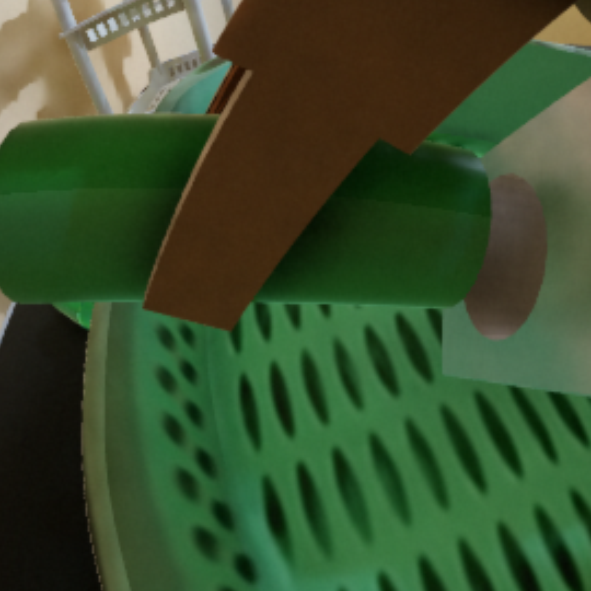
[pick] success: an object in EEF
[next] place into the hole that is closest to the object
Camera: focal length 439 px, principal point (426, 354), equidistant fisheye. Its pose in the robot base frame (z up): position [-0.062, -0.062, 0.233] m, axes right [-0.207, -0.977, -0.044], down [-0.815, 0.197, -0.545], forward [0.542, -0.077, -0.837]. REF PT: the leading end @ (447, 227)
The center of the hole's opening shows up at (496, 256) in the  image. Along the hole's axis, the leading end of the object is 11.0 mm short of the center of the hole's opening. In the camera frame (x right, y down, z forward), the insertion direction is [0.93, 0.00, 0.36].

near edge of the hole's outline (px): (545, 265)
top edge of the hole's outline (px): (506, 173)
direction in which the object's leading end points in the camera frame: [0.91, 0.00, 0.41]
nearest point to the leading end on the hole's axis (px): (445, 250)
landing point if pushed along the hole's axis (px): (498, 234)

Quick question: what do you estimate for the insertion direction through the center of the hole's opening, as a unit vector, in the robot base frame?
[0.00, -0.94, -0.35]

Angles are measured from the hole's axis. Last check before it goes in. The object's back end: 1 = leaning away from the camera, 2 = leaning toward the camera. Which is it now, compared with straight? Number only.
2

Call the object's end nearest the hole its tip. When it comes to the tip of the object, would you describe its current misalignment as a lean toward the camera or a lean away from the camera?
Away

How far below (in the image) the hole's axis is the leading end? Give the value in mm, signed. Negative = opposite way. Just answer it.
-4.3

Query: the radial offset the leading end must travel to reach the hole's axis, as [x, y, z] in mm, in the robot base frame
[-2.9, 1.1, -3.1]
